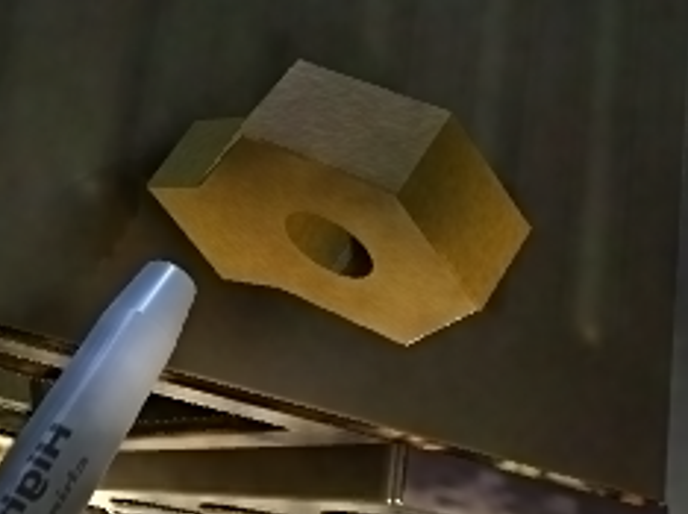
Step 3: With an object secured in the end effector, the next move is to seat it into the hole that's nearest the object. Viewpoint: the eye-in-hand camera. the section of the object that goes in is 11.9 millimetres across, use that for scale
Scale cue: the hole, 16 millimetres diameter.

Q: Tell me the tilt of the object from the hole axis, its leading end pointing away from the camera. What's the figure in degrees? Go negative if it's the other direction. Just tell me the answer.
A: 11
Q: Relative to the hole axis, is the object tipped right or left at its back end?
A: Right
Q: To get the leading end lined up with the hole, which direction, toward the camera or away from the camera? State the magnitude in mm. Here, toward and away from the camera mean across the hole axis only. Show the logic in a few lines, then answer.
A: Leading end at [170, 279], hole at [328, 245]
Gap along the axis ≈ 19.8 mm
Pushed straight in, it lands at [235, 191]
Its miss has a component of 7.3 px away from the camera
Scale that way ≈ 2.72 px/mm
Offset = 7.3 / 2.72 = 2.7 mm
=> Toward, 2.7 mm
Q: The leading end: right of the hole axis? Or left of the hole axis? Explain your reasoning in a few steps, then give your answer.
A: Leading end at [170, 279], hole at [328, 245]
Gap along the axis ≈ 19.8 mm
Pushed straight in, it lands at [235, 191]
Its miss has a component of 106.7 px left
Scale that way ≈ 6.16 px/mm
Offset = 106.7 / 6.16 = 17.3 mm
=> Left
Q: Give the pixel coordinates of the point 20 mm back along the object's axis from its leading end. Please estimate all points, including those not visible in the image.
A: [113, 371]
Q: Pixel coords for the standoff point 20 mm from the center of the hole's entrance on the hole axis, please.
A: [264, 338]
